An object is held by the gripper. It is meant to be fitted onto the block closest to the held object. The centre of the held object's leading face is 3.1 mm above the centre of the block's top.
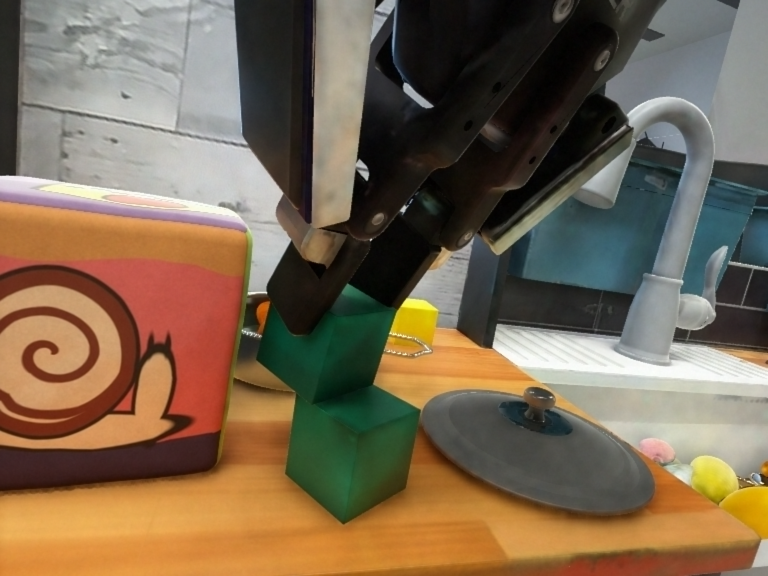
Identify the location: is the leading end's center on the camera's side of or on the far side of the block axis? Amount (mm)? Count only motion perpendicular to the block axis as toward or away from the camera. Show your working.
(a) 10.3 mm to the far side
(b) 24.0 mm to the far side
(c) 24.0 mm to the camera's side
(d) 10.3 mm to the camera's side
Leading end at [315, 373], block at [359, 400]
Gap along the axis ≈ 3.1 mm
Pushed straight on, it lands at [314, 381]
Its miss has a component of 12.8 px away from the camera
Scale that way ≈ 1.24 px/mm
Offset = 12.8 / 1.24 = 10.3 mm
So: a
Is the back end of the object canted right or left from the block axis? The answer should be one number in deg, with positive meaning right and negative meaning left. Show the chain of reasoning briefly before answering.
Leading end at [315, 373]
20 mm back along its center line: [330, 320]
If it were straight, that would be at [323, 317]
The difference has a component of 7.4 px right
At about 3.02 px/mm, that's 7.4 / 3.02 = 2.5 mm
Its back end leans asin(2.5 / 20) = 7° that way, so its leading end points left
So: 7
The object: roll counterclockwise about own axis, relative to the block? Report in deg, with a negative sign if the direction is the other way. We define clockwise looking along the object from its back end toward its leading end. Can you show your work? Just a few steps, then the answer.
Across its leading end, its midline runs from [289, 353] to [344, 395]
Matched to the block, that would run from [291, 353] to [342, 395]
So it's rolled about 4° counterclockwise
So: 4
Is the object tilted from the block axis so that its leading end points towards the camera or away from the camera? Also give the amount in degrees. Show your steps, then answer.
Leading end at [315, 373]
20 mm back along its center line: [330, 320]
If it were straight, that would be at [323, 317]
The difference has a component of 1.5 px towards the camera
At about 0.79 px/mm, that's 1.5 / 0.79 = 1.9 mm
Its back end leans asin(1.9 / 20) = 5° that way, so its leading end points away from the camera
So: Away, 5 deg
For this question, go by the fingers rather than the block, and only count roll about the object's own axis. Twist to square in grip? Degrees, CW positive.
+5°
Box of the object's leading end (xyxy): [255, 348, 373, 406]
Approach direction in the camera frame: [-0.16, 0.97, 0.17]
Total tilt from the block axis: 9 deg
